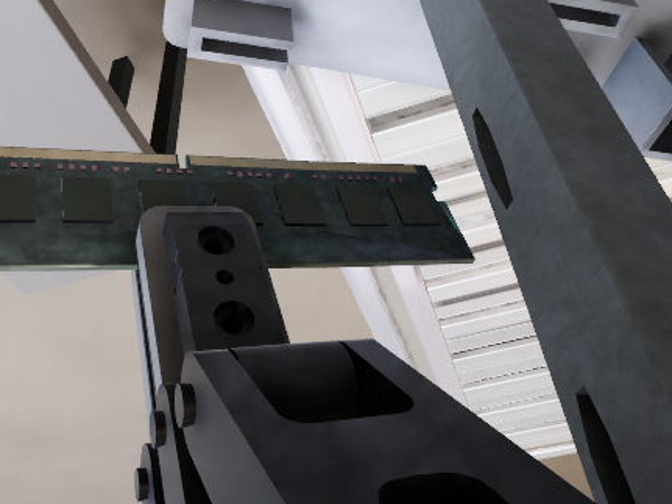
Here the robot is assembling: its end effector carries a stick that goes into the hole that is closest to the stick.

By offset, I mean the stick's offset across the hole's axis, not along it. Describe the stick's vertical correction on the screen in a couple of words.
Move it up
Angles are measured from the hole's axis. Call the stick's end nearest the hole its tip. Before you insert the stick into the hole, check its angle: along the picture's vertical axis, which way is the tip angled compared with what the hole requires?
Up
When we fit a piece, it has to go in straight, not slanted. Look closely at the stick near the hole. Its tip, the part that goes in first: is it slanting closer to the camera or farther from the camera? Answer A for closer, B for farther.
B
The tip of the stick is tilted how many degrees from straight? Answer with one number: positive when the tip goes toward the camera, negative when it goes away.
-10°
